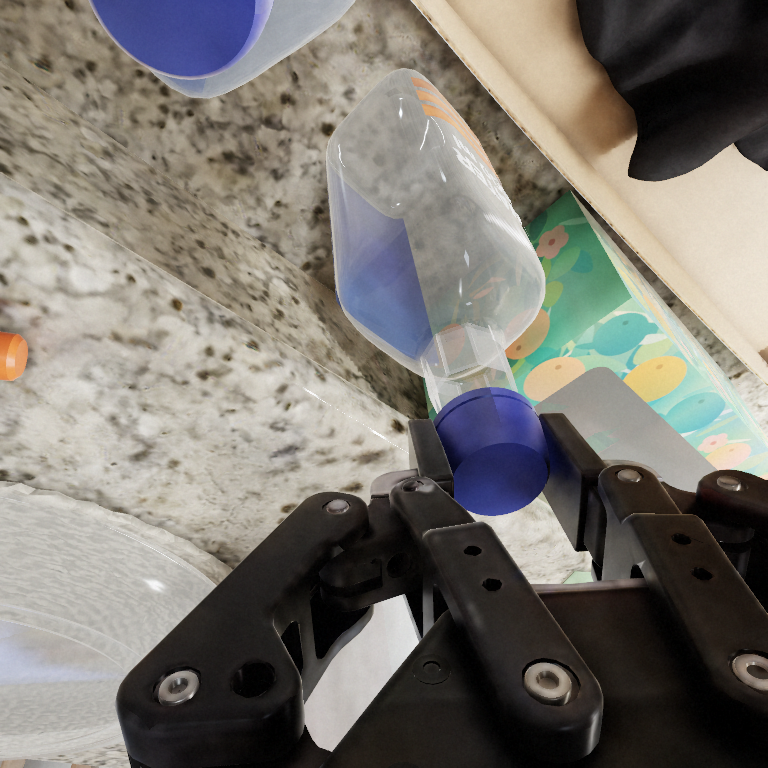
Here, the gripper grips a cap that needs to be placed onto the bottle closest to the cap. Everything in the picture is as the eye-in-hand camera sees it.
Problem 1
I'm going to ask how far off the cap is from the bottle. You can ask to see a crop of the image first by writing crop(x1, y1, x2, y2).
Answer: crop(330, 290, 560, 520)
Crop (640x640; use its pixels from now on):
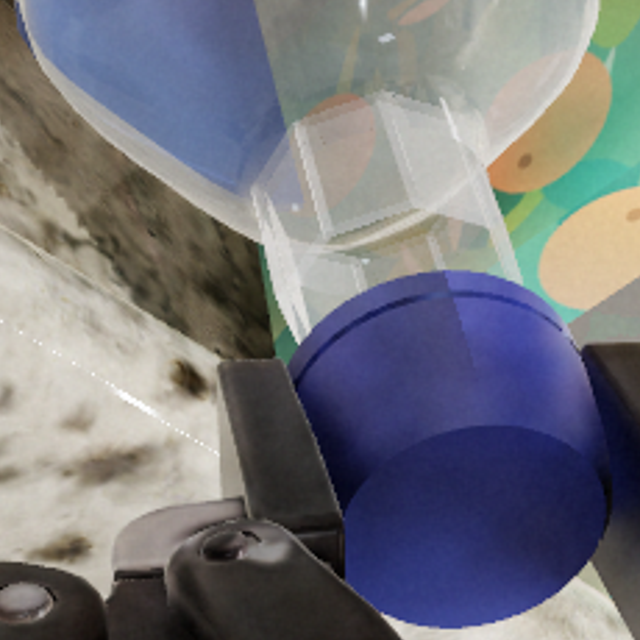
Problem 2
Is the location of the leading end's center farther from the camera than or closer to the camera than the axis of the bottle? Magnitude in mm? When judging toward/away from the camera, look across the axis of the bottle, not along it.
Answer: 8.6 mm farther
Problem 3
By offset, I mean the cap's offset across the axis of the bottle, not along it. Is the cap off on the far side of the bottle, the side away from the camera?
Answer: Yes
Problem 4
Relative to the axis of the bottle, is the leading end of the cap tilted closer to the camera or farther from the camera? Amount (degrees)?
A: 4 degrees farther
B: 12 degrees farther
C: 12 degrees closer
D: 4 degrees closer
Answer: B
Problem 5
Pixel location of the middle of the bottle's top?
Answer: (399, 291)
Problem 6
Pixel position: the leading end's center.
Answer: (426, 392)
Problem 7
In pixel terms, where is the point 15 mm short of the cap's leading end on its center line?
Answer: (458, 485)
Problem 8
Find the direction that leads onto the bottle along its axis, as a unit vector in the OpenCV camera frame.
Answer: [-0.11, -0.69, 0.72]
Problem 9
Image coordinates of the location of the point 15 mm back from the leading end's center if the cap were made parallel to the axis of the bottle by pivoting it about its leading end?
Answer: (461, 507)
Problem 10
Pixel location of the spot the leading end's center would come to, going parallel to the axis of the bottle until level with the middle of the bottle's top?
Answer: (411, 344)
